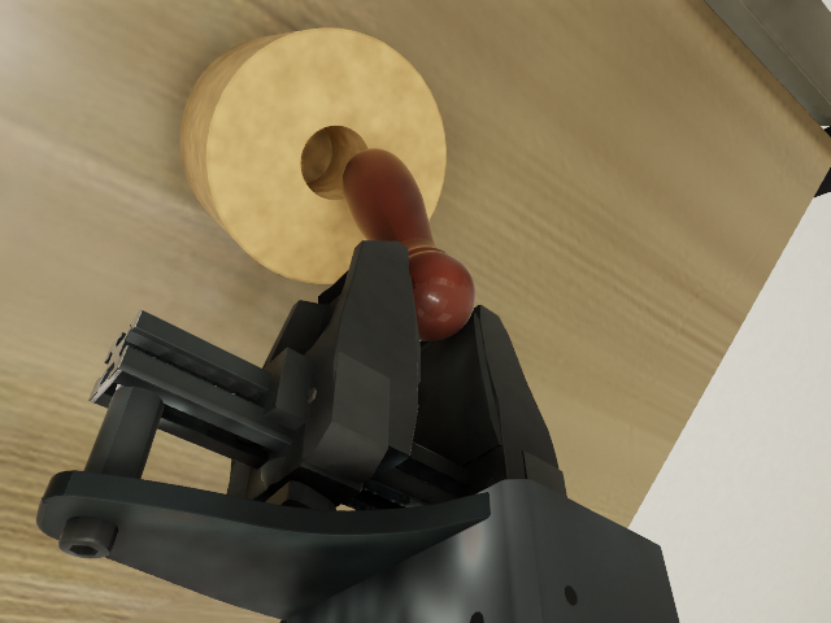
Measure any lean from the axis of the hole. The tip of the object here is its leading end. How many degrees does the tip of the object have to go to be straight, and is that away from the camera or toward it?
6°, toward the camera
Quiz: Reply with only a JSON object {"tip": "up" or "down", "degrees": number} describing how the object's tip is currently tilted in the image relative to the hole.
{"tip": "up", "degrees": 17}
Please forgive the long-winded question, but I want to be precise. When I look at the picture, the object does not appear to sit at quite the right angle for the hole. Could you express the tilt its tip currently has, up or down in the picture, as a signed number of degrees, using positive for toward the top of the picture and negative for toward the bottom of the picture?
+17°
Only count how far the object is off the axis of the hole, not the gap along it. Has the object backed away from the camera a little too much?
Yes
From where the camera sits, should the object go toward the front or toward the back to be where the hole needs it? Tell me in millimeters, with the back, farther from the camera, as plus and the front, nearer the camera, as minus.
-8.7 mm
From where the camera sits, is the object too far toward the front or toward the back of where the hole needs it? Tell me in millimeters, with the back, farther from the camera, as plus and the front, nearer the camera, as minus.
+8.7 mm
